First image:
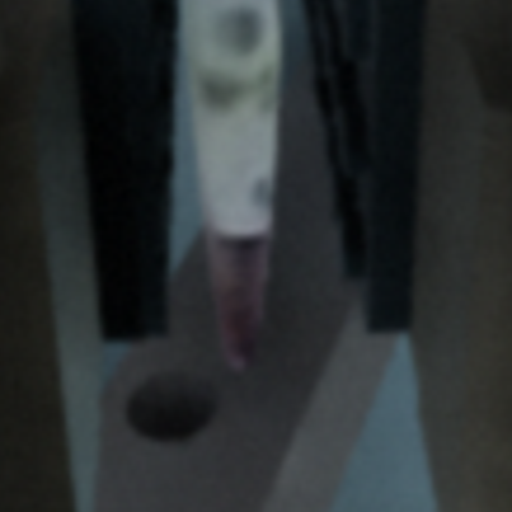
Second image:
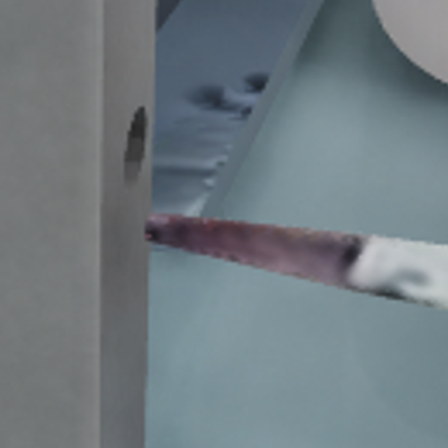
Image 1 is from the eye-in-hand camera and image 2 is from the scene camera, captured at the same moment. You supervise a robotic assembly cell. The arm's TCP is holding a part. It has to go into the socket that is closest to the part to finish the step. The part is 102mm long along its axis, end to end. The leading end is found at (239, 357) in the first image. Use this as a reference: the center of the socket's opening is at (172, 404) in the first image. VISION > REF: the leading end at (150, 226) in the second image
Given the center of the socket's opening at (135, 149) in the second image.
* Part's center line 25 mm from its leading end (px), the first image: (237, 222)
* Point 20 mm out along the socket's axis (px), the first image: (144, 286)
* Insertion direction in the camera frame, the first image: [0.14, 0.84, 0.53]
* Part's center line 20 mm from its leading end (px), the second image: (312, 254)
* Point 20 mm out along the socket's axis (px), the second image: (301, 175)
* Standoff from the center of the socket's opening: 4 mm
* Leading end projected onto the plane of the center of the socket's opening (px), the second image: (120, 222)
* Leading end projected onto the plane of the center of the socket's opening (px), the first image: (243, 376)
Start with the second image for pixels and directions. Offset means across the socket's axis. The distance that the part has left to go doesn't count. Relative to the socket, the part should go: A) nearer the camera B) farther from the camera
B
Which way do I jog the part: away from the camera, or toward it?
away
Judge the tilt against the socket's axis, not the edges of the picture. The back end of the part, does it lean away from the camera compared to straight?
No
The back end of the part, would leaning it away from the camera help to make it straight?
Yes
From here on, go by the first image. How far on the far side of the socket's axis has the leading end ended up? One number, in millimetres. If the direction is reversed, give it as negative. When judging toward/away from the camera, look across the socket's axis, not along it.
+2
